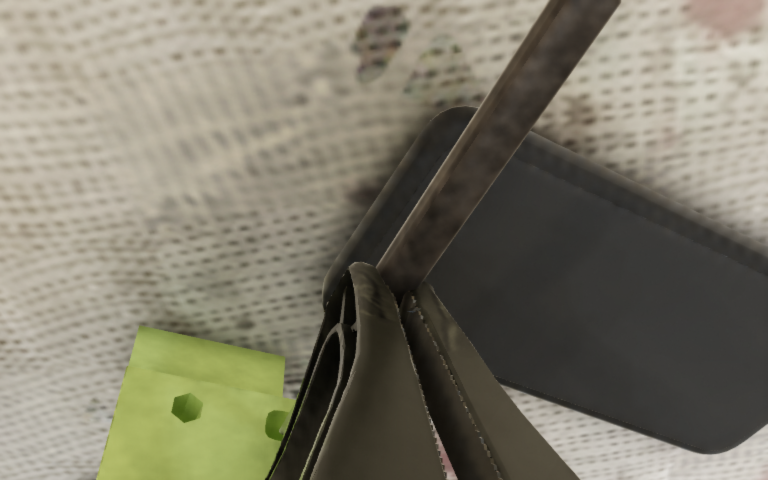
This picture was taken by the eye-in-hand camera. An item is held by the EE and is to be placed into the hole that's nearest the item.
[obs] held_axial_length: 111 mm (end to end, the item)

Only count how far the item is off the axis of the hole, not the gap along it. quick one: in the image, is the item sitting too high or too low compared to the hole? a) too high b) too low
b
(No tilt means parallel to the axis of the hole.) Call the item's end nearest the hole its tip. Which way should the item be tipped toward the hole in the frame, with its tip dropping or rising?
rising
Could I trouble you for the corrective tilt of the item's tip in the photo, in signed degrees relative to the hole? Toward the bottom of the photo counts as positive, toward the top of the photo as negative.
-9°
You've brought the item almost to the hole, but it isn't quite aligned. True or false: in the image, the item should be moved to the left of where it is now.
True
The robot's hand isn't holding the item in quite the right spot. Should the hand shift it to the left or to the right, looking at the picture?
It should shift it to the left.
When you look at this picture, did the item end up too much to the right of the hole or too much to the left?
right
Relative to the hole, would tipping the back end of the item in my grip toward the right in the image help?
No
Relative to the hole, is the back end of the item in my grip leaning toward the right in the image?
Yes
